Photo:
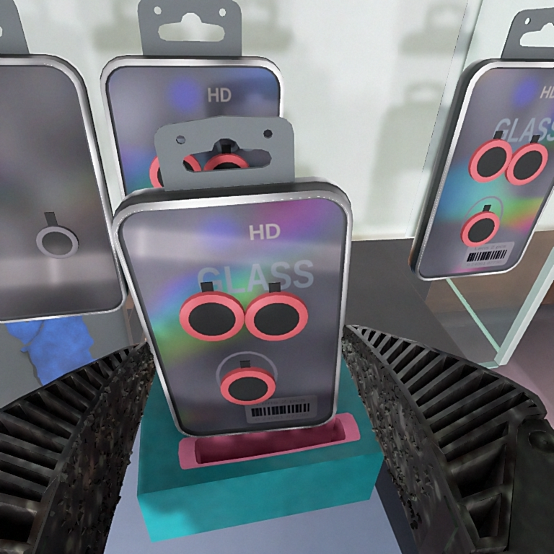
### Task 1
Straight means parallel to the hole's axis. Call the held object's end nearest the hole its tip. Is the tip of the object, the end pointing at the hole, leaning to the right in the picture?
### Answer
Yes

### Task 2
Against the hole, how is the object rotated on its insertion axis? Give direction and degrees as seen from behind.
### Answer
Clockwise 7°

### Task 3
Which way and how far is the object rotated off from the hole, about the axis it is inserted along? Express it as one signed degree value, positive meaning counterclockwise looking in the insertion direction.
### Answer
-7°

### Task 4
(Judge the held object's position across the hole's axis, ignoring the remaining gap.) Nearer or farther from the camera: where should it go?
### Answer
farther

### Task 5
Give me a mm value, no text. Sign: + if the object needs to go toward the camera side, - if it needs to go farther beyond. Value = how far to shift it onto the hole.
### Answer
-1.3

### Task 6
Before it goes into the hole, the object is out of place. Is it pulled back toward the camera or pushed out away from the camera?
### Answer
Pulled back

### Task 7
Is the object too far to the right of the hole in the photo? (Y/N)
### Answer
N

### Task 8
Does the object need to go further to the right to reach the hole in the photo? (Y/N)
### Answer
Y

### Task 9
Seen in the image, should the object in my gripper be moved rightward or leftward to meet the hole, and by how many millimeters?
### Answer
Rightward, 5.2 mm

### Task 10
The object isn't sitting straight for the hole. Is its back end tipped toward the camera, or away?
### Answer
Toward
